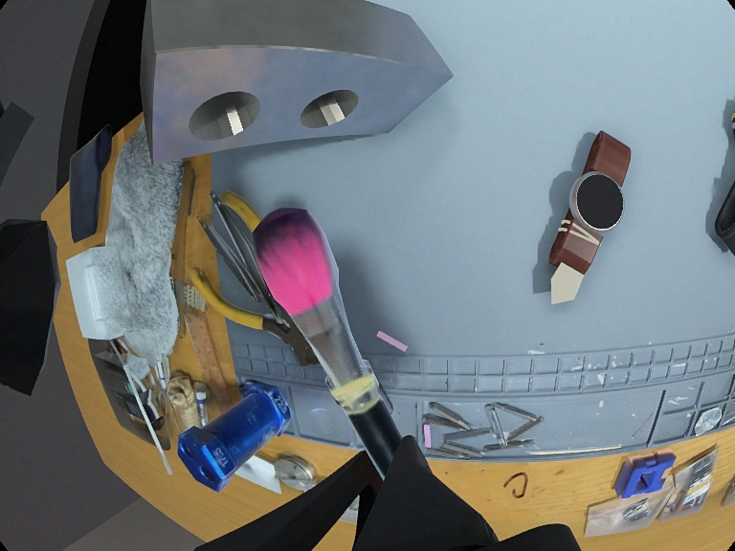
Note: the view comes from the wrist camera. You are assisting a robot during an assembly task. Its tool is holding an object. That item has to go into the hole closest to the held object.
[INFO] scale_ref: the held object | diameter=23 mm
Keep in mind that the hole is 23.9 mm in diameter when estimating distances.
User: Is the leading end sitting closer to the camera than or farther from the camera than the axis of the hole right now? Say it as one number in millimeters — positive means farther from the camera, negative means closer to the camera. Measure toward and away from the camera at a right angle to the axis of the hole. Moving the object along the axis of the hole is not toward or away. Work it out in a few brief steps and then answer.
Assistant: Leading end at [275, 212], hole at [225, 117]
Gap along the axis ≈ 33.9 mm
Pushed straight in, it lands at [244, 127]
Its miss has a component of 16.3 px farther from the camera
Scale that way ≈ 1.65 px/mm
Offset = 16.3 / 1.65 = 9.9 mm
Final answer: 9.9
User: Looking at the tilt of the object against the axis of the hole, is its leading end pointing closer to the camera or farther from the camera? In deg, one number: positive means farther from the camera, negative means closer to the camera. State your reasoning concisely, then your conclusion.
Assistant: If it were straight, the object would be seen about 73° from end-on
It's seen about 79° from end-on
Its tail end leans 79 - 73 = 6° farther from the camera, so its leading end points closer to the camera
Final answer: -6
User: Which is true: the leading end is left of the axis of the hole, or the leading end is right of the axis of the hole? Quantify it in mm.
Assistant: 4.8 mm right
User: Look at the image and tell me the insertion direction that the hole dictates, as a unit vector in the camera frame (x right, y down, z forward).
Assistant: [-0.40, -0.91, 0.00]
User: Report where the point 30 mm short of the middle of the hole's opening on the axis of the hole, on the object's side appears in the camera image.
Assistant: [252, 196]
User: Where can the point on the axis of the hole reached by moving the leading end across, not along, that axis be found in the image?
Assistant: [256, 208]
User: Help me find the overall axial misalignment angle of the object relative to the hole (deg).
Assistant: 6
